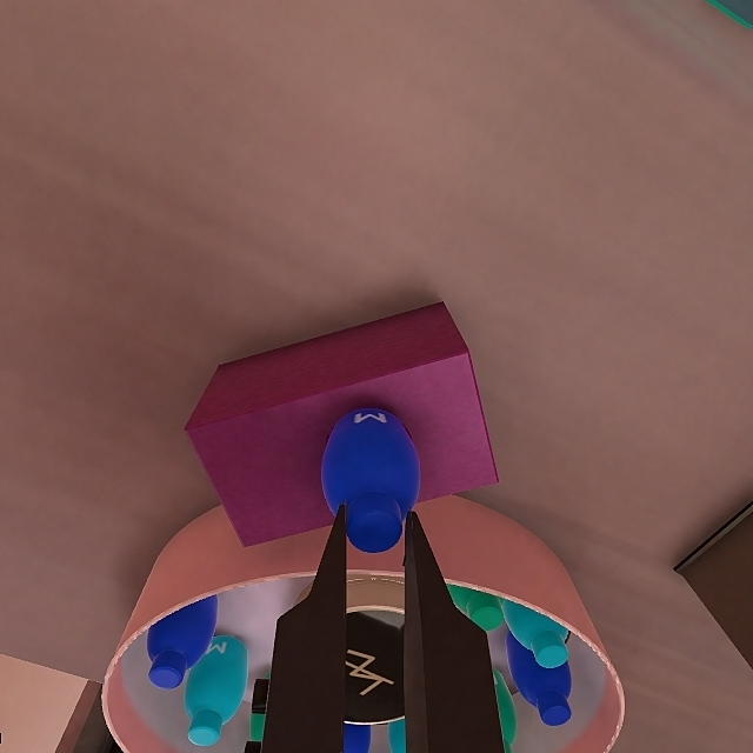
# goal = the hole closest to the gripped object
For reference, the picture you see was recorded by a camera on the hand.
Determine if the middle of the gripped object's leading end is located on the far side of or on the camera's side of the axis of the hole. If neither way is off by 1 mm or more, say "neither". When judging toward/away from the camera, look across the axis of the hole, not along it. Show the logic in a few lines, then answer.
Leading end at (368, 440), hole at (369, 451)
Gap along the axis ≈ 1.2 mm
Pushed straight in, it lands at (368, 438)
Its miss has a component of 13.5 px towards the camera
Scale that way ≈ 2.81 px/mm
Offset = 13.5 / 2.81 = 4.8 mm
So: camera's side
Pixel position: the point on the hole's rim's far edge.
(371, 489)
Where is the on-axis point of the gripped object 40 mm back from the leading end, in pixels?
(374, 530)
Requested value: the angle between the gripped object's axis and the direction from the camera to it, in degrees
32°
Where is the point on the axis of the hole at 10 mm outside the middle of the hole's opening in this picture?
(370, 470)
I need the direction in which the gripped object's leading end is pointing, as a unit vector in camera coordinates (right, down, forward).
[-0.05, -0.42, 0.90]
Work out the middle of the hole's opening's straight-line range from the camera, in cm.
16.9 cm
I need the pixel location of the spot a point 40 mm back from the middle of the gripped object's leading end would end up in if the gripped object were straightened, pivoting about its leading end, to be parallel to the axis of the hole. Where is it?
(373, 529)
